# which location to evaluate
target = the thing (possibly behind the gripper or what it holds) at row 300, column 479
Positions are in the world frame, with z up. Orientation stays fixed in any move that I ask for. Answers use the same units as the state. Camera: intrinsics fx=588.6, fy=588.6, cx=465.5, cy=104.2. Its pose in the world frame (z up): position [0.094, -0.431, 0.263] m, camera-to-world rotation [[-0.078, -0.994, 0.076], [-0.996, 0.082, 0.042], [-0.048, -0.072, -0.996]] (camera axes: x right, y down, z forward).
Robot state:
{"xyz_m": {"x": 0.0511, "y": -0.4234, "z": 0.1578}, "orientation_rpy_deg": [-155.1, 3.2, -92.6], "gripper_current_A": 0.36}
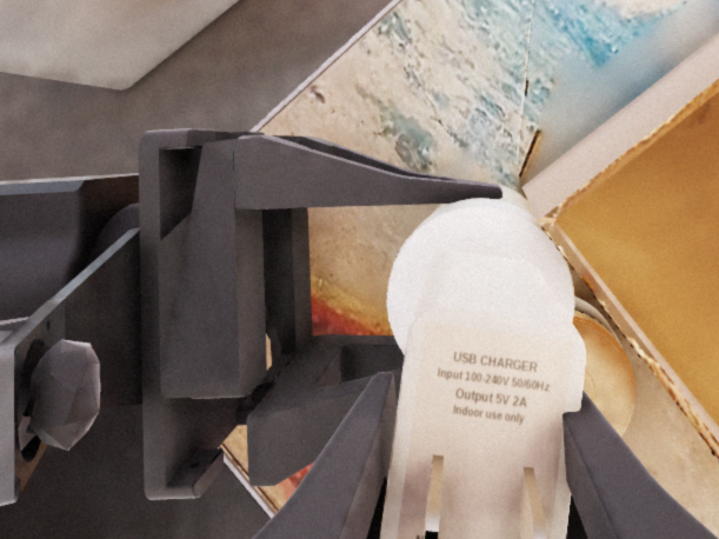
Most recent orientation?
[-155.1, 3.2, -92.6]

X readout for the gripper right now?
0.0511

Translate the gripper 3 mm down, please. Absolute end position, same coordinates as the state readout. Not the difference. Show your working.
Now at {"x": 0.0511, "y": -0.4234, "z": 0.1578}
Move by {"x": 0.0000, "y": 0.0000, "z": -0.0030}
x: 0.0511 + 0.0000 = 0.0511
y: -0.4234 + 0.0000 = -0.4234
z: 0.1578 - 0.0030 = 0.1548
Answer: {"x": 0.0511, "y": -0.4234, "z": 0.1548}
